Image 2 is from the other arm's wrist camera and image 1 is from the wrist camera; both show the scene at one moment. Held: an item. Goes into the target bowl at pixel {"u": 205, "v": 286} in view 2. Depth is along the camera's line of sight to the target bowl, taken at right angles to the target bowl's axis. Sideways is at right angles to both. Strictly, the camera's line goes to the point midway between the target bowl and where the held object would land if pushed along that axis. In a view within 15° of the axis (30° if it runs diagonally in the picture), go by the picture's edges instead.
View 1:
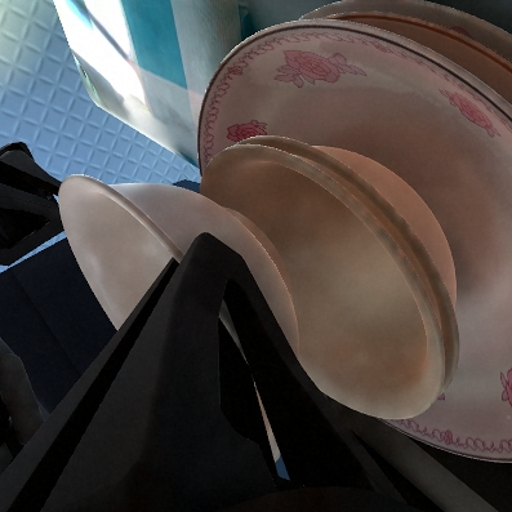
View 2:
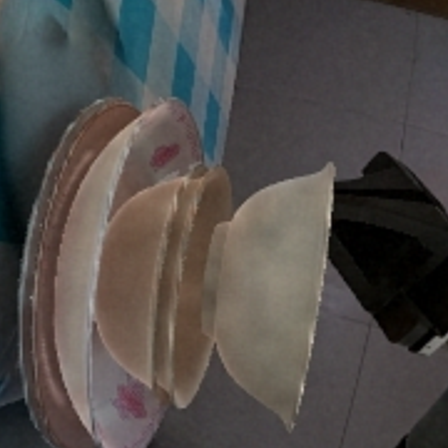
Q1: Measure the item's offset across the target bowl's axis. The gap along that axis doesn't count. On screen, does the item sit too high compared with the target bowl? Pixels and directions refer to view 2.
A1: Yes
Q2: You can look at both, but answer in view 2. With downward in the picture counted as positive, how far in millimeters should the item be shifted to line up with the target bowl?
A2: +3.9 mm
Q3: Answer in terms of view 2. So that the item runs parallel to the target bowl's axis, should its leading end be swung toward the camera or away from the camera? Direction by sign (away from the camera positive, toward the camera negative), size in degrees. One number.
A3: 2.6
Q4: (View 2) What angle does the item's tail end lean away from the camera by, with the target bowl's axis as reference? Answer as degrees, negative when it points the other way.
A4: 2.6
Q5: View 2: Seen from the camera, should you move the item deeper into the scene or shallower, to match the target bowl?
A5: Deeper
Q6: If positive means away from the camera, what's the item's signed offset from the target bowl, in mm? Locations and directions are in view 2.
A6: -21.5 mm
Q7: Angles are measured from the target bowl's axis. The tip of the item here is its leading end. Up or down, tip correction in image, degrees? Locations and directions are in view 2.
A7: Up 2.2°
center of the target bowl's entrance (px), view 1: x=297, y=289
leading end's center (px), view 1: x=245, y=262
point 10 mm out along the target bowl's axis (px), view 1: x=278, y=305
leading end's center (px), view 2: x=212, y=279
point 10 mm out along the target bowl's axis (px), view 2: x=227, y=290
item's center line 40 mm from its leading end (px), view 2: x=306, y=296
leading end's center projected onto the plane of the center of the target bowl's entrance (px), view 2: x=198, y=276
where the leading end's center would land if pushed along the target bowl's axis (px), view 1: x=256, y=253
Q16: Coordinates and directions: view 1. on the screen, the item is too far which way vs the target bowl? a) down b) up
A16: b
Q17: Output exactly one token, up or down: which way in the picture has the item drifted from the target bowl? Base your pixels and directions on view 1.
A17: up
